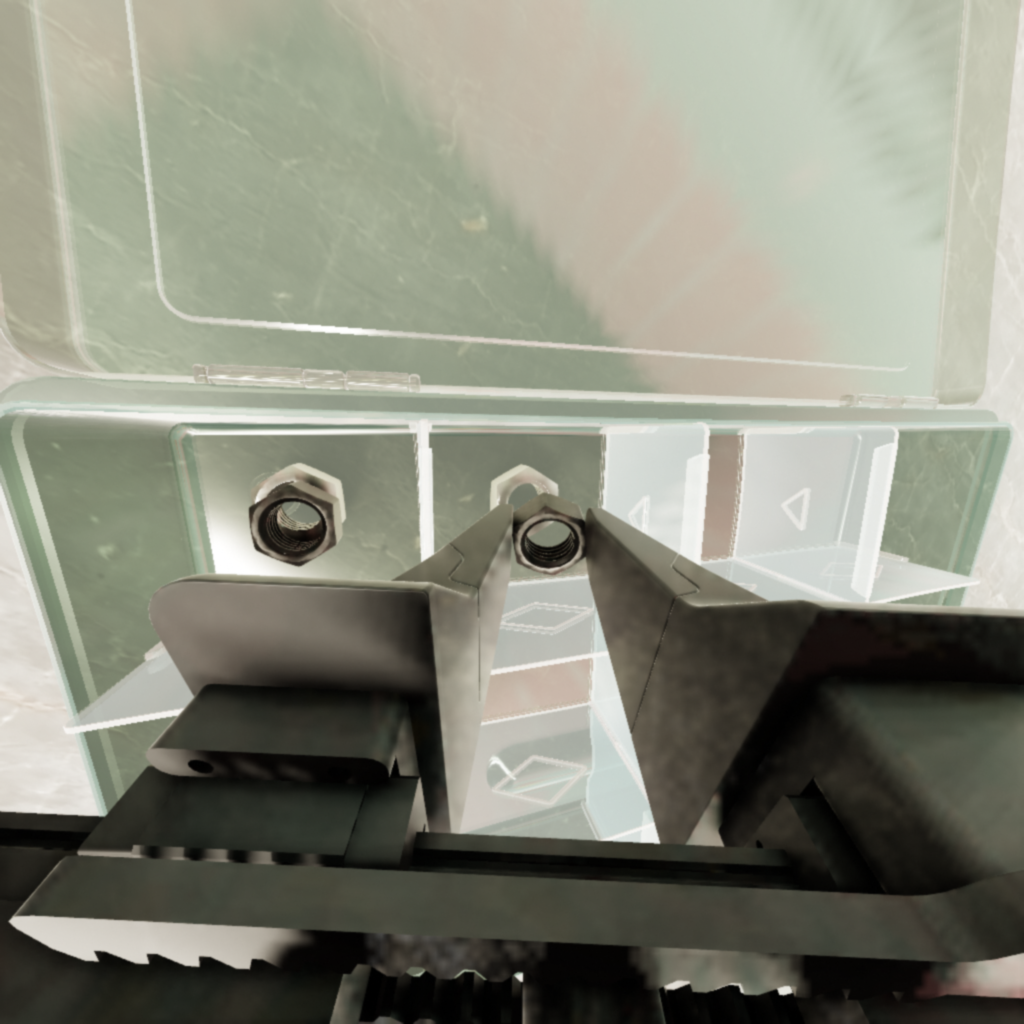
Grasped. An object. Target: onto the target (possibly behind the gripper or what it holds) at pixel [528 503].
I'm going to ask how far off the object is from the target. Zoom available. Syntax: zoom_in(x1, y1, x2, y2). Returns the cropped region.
zoom_in(450, 480, 590, 620)
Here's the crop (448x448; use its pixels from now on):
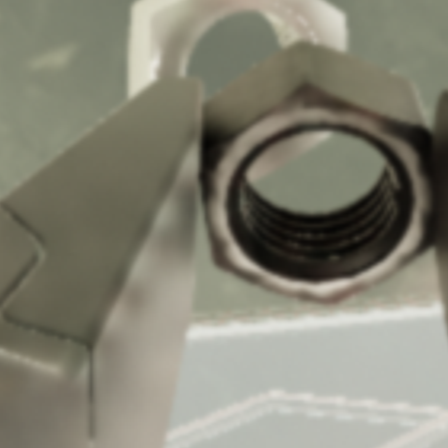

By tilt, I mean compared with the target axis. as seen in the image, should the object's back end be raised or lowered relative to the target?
it should be raised.

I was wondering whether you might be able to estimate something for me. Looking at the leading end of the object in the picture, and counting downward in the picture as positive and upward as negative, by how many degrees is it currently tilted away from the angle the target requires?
-14°
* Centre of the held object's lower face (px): (311, 144)
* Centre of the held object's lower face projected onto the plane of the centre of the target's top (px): (255, 106)
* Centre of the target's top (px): (251, 75)
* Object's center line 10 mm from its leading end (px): (318, 197)
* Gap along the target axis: 17.7 mm

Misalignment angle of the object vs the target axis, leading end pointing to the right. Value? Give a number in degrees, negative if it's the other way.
16

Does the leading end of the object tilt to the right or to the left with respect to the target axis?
Right

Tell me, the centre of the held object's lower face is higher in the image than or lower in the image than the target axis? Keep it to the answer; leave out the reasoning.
Lower
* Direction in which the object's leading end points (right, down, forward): [0.02, -0.45, 0.89]
